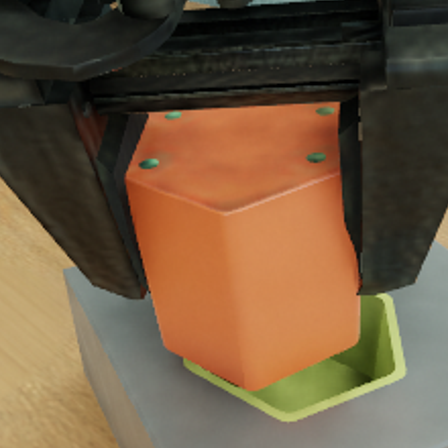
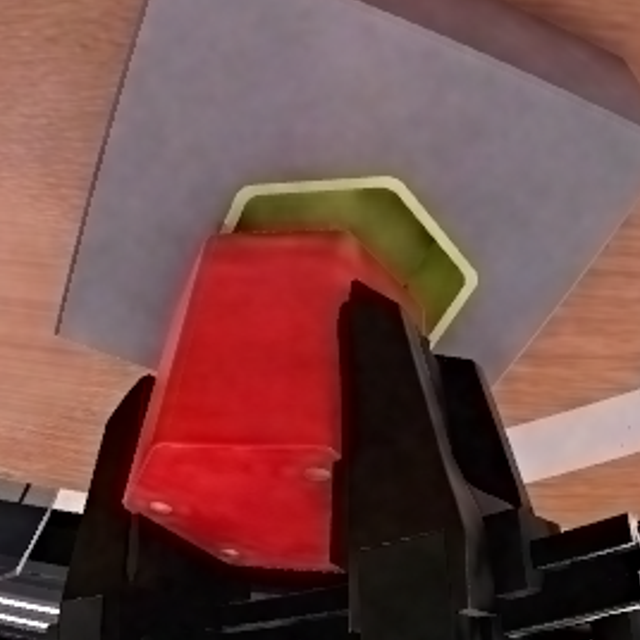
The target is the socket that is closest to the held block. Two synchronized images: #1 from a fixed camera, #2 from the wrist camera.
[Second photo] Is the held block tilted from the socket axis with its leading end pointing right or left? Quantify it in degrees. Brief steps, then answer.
Leading end at (296, 314)
30 mm back along its center line: (275, 464)
If it were straight, that would be at (278, 452)
The difference has a component of 2.5 px left
At about 6.83 px/mm, that's 2.5 / 6.83 = 0.4 mm
Its tail end leans asin(0.4 / 30) = 1° that way, so its leading end points right
So: 1 degree right

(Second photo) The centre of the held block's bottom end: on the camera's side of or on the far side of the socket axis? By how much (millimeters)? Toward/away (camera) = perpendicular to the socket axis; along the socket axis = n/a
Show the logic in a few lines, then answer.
The second photo: leading end at (296, 314), socket at (334, 289)
The first photo: leading end at (259, 309), socket at (291, 330)
Let g be the gap along the axis, d the offset away from the second photo's camera, and s the offset to the right in the second photo
s ≈ -6.1 mm
In the second photo it looks 4.9 mm out along the axis: 0.65 g + 0.76 d + 0.03 s = 4.9
In the first photo it looks 4.2 mm out along the axis: 0.77 g - 0.48 d - 0.42 s = 4.2
Solving: g = 4.1 mm, d = 3.2 mm
So: 3.2 mm to the far side

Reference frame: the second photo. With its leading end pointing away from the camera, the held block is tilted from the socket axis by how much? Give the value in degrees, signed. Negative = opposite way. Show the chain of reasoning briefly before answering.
Leading end at (296, 314)
30 mm back along its center line: (275, 464)
If it were straight, that would be at (278, 452)
The difference has a component of 13.5 px away from the camera
At about 3.99 px/mm, that's 13.5 / 3.99 = 3.4 mm
Its tail end leans asin(3.4 / 30) = 7° that way, so its leading end points towards the camera
So: -7

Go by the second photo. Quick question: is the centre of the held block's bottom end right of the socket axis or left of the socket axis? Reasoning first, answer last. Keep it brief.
Leading end at (296, 314), socket at (334, 289)
Gap along the axis ≈ 4.1 mm
Pushed straight in, it lands at (298, 298)
Its miss has a component of 34.6 px left
Scale that way ≈ 5.72 px/mm
Offset = 34.6 / 5.72 = 6.0 mm
So: left
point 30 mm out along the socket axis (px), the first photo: (296, 202)
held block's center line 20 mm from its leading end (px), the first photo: (250, 229)
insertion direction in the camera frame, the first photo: [0.01, 0.79, 0.61]
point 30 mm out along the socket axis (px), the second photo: (323, 421)
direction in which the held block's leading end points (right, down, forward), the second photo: [0.11, -0.66, 0.74]
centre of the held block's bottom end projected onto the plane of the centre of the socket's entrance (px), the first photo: (259, 324)
